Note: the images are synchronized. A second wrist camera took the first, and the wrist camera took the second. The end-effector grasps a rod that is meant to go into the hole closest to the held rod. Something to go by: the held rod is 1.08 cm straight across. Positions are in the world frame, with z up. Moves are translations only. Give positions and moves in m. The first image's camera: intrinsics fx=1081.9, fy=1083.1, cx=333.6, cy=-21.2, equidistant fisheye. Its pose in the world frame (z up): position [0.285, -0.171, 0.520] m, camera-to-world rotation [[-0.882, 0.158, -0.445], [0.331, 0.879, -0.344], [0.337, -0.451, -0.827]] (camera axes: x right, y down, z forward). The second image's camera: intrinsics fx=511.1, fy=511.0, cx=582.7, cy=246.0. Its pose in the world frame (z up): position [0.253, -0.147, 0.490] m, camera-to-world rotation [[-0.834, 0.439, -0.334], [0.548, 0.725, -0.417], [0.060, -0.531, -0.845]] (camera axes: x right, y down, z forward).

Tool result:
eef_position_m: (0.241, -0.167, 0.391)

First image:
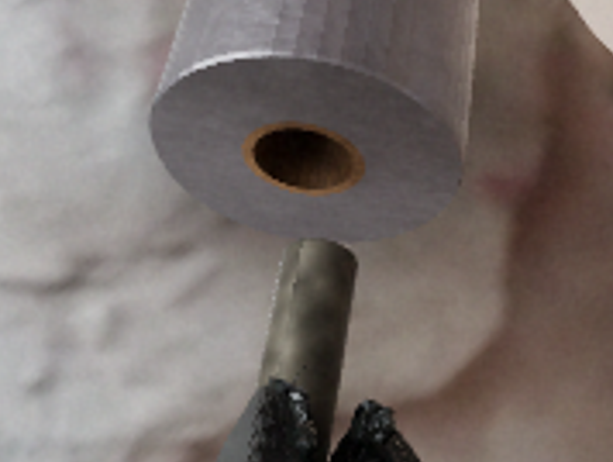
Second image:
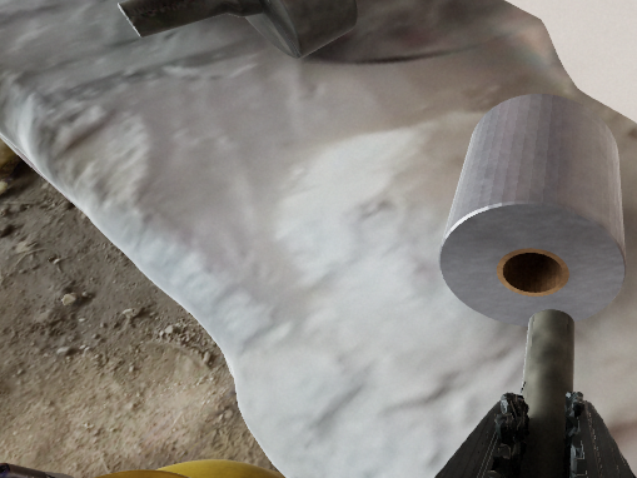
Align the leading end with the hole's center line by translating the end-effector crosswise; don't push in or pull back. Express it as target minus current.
(0.005, -0.003, 0.001)
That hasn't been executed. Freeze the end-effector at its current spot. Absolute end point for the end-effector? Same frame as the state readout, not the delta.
(0.241, -0.167, 0.391)
